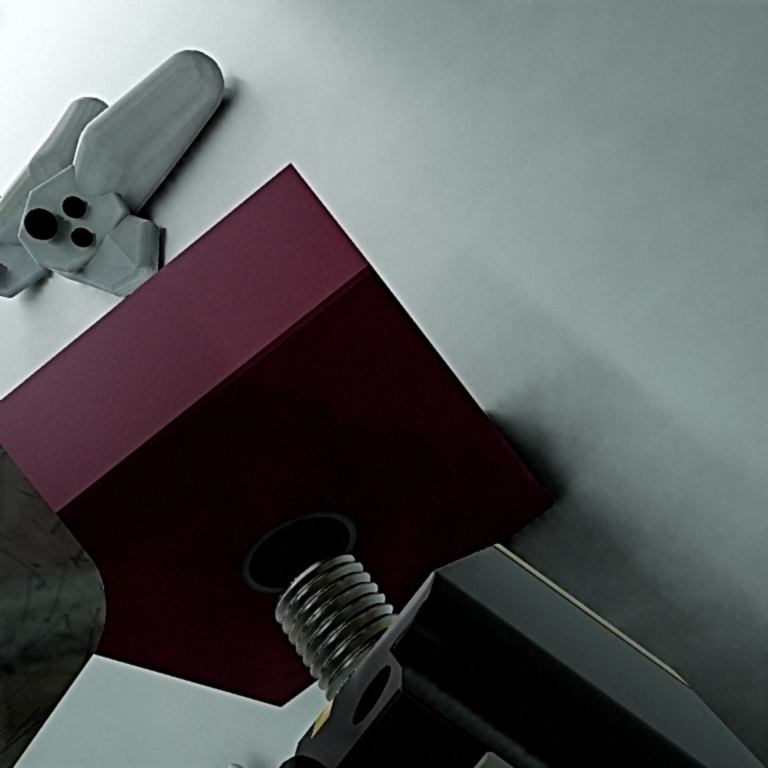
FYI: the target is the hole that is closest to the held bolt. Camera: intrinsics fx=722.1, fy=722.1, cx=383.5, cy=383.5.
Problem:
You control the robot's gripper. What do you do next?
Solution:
Swing the held bolt's tail end 10 degrees left and 11 degrees closer to the camera, pivoting on its leading end. Shift the held bolt 2.6 mm farther from the camera. Then slide it straight in.
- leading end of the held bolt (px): (312, 582)
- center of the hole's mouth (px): (300, 553)
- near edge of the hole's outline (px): (288, 525)
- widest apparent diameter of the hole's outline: 108 px
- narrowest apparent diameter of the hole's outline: 59 px
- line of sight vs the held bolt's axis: 70 degrees
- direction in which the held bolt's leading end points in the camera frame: [-0.59, -0.65, 0.48]
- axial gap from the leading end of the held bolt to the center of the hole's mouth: 9.0 mm
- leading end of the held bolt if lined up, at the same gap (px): (316, 588)
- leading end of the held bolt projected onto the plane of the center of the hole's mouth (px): (297, 547)
